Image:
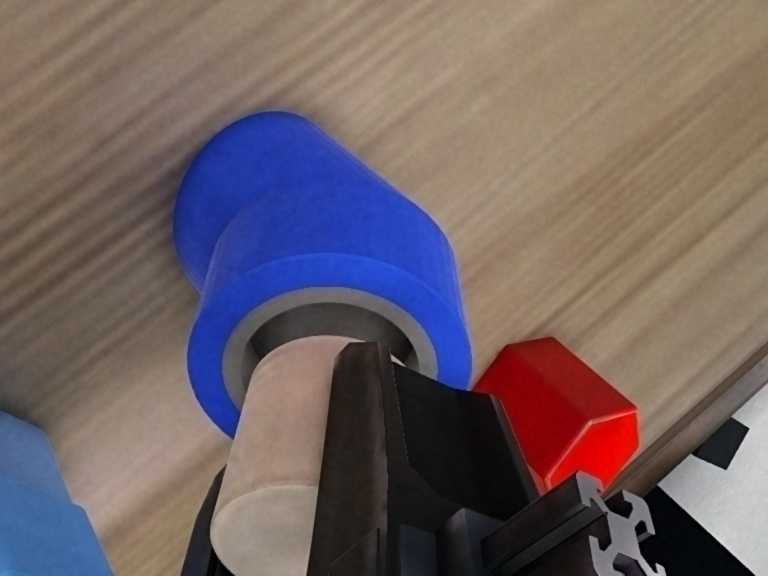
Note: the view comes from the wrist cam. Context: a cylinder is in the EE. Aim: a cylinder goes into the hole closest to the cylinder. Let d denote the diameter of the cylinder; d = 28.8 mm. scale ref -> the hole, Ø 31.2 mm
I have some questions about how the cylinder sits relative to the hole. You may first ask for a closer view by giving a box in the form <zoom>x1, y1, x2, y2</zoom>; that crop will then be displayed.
<zoom>230, 120, 590, 480</zoom>
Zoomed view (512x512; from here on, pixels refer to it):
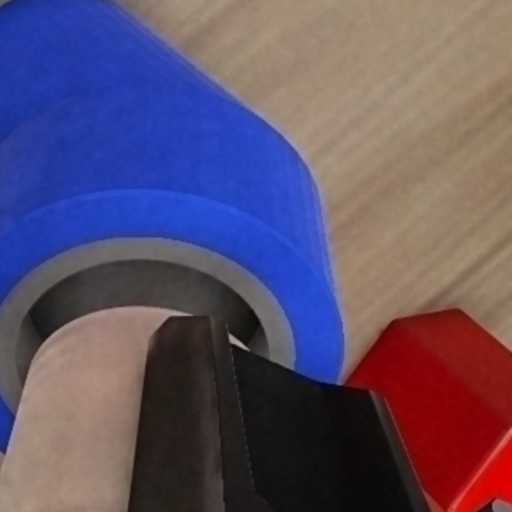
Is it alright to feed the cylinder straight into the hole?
No. Swing the cylinder's tail end 5.0° to the right and 4.0° nearer to the camera, pivoting on its leading end. Move the cylinder 1.1 mm to the left and 1.5 mm further from the camera. Then push it straight in.
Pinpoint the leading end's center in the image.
(150, 394)
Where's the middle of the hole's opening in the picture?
(142, 361)
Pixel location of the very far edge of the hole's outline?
(138, 452)
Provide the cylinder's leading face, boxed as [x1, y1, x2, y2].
[29, 302, 273, 474]
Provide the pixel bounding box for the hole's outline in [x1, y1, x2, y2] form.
[14, 259, 269, 452]
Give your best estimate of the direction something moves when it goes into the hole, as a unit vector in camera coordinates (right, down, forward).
[-0.02, -0.58, 0.82]
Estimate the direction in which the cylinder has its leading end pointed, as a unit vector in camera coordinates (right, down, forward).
[0.07, -0.63, 0.78]
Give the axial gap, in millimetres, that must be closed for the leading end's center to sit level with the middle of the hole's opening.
7.4 mm
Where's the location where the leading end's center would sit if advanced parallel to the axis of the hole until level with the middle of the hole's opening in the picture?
(152, 352)
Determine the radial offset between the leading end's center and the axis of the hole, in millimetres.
1.9 mm
